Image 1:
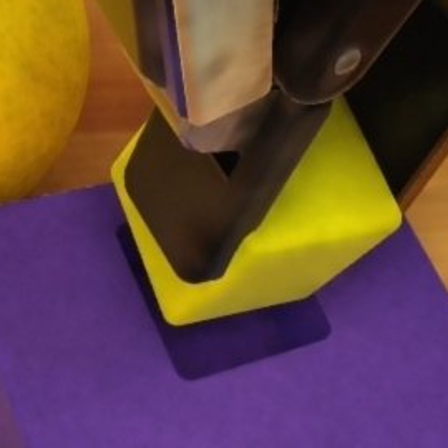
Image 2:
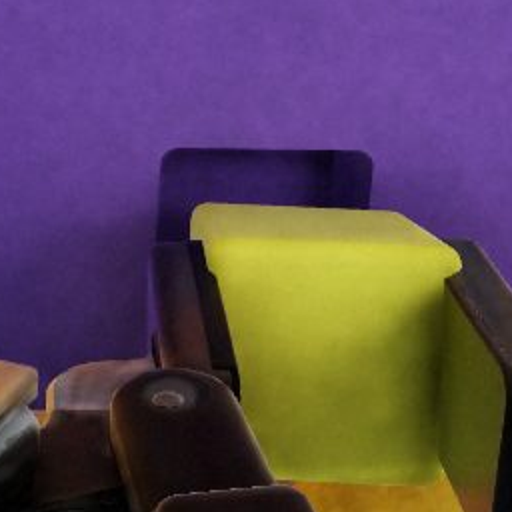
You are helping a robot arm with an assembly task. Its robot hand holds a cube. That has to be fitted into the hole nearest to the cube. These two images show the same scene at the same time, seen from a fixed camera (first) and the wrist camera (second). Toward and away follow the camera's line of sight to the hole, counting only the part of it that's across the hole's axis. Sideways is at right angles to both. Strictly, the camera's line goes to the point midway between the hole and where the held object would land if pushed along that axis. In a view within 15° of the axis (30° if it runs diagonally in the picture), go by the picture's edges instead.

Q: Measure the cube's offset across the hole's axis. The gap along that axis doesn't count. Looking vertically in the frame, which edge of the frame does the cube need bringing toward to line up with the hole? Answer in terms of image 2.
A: The top edge

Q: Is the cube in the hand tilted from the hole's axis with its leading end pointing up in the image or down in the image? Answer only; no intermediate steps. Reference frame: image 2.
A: down

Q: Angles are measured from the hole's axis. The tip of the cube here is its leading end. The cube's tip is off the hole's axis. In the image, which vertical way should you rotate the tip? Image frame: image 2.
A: Up
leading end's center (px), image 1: x=208, y=236
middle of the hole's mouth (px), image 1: x=224, y=281
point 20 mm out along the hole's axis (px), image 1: x=265, y=219
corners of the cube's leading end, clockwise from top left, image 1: x=104, y=168, x=246, y=153, x=307, y=300, x=164, y=331
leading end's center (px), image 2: x=290, y=308
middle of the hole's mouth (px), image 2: x=260, y=253
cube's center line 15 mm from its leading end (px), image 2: x=309, y=336
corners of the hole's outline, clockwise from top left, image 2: x=161, y=147, x=374, y=150, x=354, y=353, x=148, y=354
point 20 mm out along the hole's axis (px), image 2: x=301, y=300
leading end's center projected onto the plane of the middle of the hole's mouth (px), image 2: x=277, y=293
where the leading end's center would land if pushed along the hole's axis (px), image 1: x=196, y=256

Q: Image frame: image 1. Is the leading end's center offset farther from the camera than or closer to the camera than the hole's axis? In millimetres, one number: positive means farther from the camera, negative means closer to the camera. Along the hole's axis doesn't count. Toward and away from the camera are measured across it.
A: 1

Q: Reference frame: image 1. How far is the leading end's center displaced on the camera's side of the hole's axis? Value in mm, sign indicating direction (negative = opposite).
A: -1
